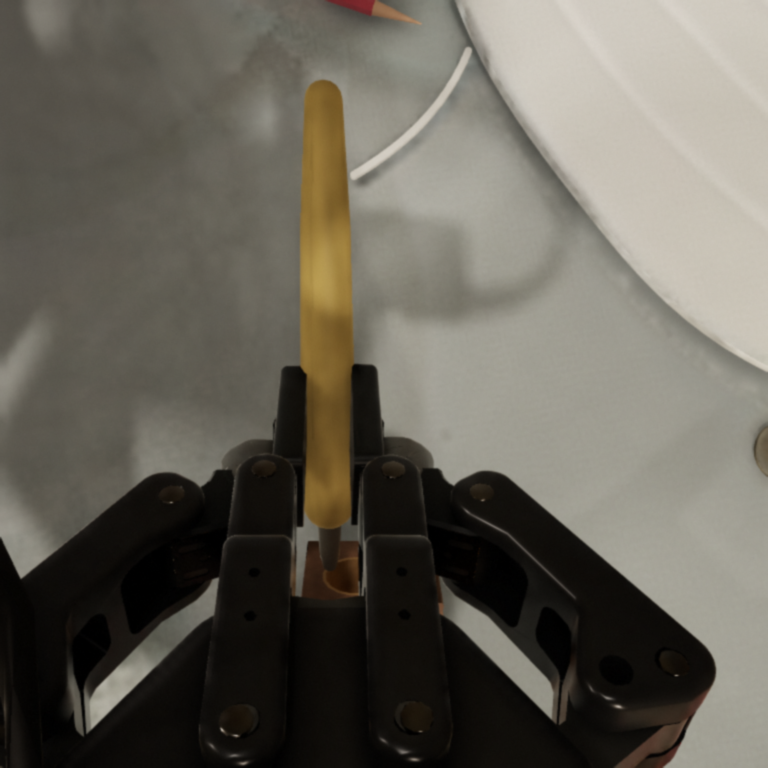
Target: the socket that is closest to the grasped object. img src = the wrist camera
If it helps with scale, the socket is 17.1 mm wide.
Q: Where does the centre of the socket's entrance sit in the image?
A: [355, 575]

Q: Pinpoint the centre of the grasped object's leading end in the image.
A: [330, 567]

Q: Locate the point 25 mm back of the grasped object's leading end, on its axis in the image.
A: [329, 494]

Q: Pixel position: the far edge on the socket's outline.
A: [355, 558]

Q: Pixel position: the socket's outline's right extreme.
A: [385, 575]

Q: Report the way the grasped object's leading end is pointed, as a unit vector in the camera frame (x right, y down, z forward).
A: [-0.02, 0.90, 0.43]

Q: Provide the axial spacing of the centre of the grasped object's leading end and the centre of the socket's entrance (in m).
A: 0.001

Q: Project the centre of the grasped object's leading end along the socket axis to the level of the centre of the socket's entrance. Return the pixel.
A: [330, 571]

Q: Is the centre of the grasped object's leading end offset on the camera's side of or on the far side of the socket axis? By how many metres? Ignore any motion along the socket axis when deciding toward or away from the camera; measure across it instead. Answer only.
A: 0.002 m to the far side

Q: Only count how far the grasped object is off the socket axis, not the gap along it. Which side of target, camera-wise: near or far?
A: Far.

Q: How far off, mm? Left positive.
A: 7 mm

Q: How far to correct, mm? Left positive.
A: -7 mm

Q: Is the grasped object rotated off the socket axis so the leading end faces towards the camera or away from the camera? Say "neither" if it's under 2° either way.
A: Away
